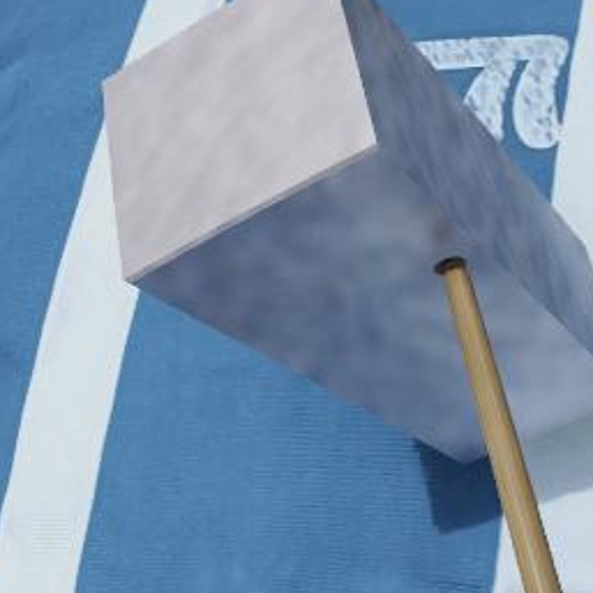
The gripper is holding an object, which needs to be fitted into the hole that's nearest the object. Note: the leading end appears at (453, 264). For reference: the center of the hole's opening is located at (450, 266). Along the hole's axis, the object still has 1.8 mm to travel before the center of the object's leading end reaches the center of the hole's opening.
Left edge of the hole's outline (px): (433, 270)
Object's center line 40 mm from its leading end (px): (523, 518)
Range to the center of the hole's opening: 17.1 cm
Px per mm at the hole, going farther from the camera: 3.3
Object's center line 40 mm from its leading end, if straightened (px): (523, 520)
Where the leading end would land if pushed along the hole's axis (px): (450, 254)
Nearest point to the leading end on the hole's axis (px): (453, 276)
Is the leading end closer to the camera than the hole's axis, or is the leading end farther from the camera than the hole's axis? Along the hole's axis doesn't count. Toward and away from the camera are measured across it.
Closer
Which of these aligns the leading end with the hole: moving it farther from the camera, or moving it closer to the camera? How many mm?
Farther, 3 mm
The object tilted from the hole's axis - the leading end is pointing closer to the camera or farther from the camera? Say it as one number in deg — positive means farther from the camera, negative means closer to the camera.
1
